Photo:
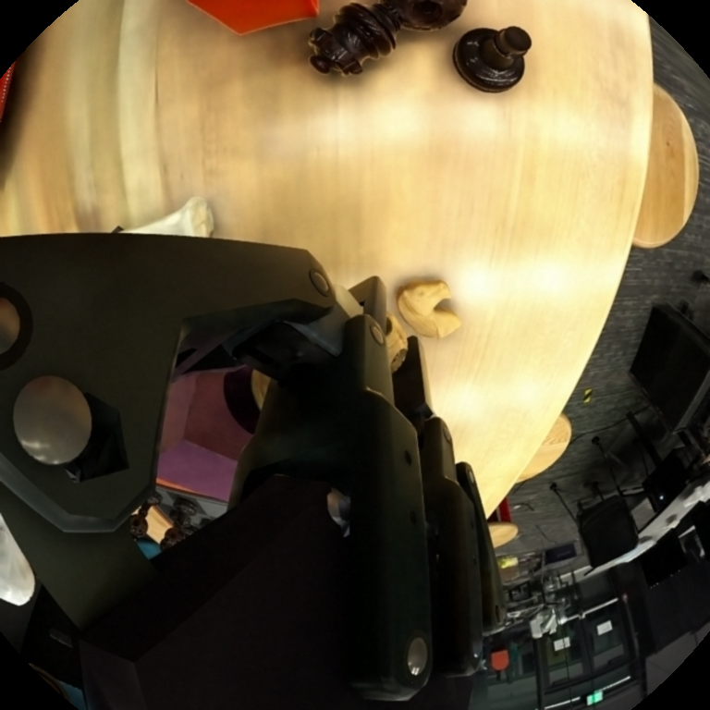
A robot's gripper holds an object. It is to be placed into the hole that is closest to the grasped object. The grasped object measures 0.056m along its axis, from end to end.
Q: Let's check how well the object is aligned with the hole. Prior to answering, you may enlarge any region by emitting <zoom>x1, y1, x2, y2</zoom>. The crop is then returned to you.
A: <zoom>140, 180, 450, 490</zoom>
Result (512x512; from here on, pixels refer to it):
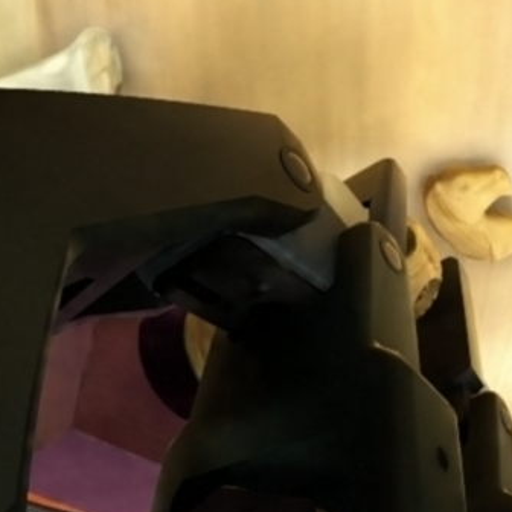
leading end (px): (226, 358)
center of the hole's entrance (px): (196, 360)
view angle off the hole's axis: 49°
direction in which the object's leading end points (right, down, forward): [-0.83, 0.47, 0.31]
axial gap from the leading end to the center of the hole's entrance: 4.0 mm
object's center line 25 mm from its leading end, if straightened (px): (304, 314)
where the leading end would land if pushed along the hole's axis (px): (216, 364)
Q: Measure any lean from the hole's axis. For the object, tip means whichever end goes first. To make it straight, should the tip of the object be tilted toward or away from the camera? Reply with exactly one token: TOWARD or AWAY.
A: AWAY
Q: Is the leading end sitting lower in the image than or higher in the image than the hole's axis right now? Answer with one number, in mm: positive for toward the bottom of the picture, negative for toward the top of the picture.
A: +3.3
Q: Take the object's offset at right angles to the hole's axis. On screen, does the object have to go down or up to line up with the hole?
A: Up
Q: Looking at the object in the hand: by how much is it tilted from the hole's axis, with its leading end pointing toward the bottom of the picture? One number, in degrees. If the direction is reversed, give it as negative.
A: 0
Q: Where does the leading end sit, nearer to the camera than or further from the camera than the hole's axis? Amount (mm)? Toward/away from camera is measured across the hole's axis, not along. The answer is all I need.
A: 5.5 mm further
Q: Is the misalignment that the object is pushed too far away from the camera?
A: Yes
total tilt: 4°
